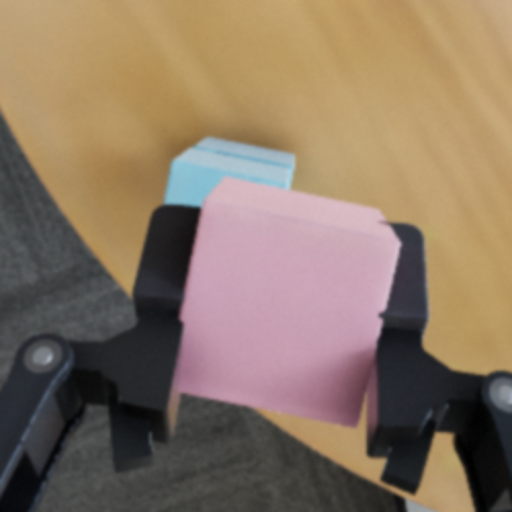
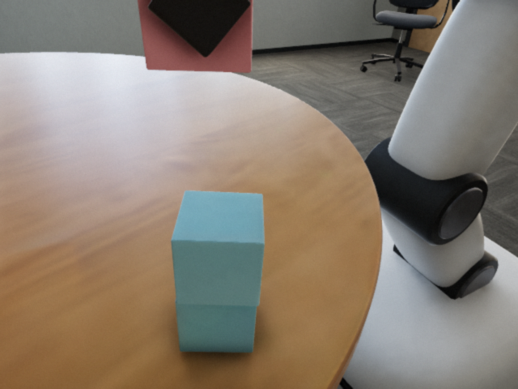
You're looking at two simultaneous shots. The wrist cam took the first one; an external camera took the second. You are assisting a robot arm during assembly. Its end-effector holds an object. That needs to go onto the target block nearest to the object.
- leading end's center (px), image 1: [285, 268]
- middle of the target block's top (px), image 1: [218, 229]
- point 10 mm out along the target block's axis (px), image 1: [213, 238]
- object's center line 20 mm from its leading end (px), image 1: [283, 297]
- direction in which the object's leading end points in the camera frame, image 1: [-0.01, -0.10, 1.00]
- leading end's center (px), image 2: [204, 58]
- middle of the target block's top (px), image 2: [221, 214]
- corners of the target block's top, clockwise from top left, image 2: [184, 189], [263, 192], [265, 244], [169, 241]
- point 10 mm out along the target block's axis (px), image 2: [221, 190]
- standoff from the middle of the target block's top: 49 mm
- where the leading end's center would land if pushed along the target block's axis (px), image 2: [207, 187]
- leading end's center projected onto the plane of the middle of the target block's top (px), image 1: [289, 218]
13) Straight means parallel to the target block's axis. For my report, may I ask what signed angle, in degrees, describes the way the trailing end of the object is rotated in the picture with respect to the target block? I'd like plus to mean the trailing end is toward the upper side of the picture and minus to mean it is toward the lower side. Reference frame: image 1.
+2°
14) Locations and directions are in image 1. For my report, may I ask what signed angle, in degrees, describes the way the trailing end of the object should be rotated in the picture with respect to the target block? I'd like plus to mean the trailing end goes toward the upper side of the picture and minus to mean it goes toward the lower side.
-2°
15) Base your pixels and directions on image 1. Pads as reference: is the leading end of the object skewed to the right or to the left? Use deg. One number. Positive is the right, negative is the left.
0
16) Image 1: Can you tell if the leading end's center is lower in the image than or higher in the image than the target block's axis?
higher
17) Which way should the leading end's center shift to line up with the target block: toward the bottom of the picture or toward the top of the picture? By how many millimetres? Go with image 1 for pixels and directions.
down, 3 mm
